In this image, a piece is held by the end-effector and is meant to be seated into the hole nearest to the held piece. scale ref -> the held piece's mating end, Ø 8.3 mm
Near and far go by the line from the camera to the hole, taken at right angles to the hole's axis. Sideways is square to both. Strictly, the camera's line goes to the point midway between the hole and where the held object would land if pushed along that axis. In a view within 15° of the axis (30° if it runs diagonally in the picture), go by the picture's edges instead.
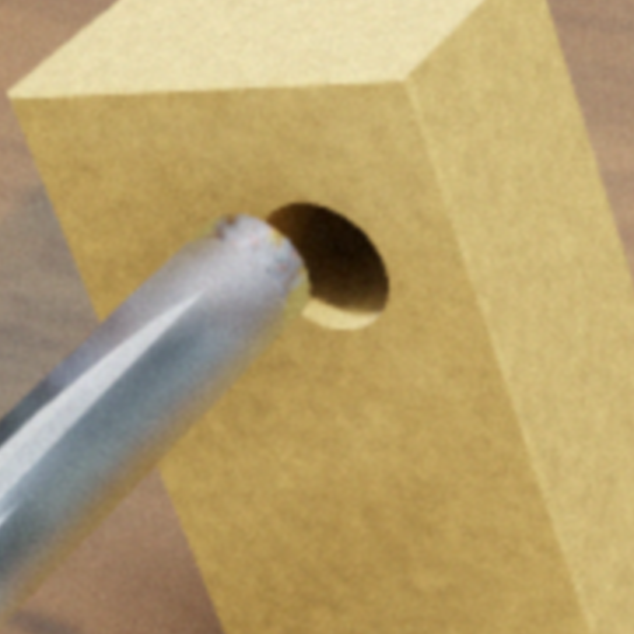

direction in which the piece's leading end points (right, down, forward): [0.37, -0.52, 0.77]
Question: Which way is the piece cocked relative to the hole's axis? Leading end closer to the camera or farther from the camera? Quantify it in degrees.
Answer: closer, 0.9°
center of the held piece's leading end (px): (254, 267)
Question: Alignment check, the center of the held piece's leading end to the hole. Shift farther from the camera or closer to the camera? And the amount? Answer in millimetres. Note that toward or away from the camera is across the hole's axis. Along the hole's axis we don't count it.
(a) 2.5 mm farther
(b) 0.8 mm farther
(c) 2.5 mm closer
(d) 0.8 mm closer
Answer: a
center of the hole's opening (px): (323, 266)
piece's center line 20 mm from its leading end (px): (77, 445)
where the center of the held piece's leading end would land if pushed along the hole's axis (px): (307, 214)
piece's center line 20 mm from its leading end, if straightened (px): (79, 442)
